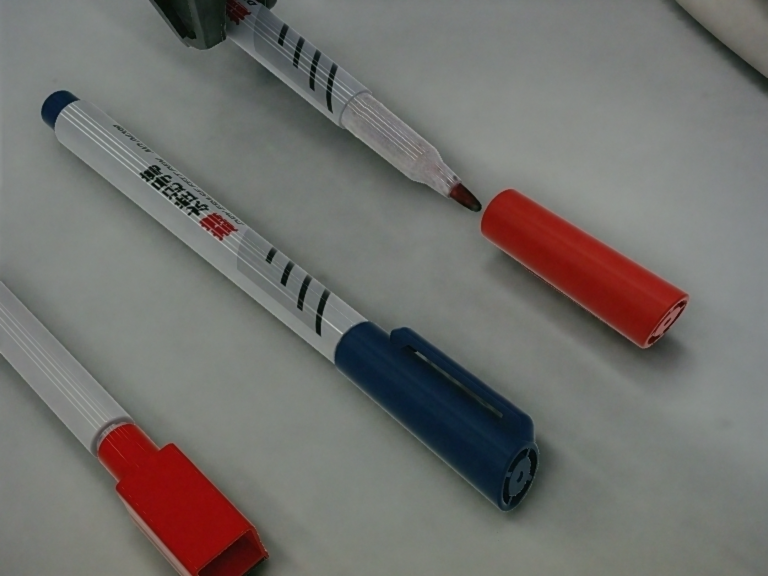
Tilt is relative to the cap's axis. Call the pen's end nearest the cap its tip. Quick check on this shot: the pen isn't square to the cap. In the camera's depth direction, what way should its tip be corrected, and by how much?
Toward the camera, 11.2°

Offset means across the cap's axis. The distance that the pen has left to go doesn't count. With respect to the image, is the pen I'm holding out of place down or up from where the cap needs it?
down

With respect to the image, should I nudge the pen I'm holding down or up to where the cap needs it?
up

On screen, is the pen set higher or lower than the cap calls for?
lower

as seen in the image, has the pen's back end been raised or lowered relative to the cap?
it's been raised.

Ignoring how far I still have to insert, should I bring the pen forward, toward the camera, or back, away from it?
I should bring it forward.

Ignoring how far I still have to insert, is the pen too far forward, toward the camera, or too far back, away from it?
It's too far back.
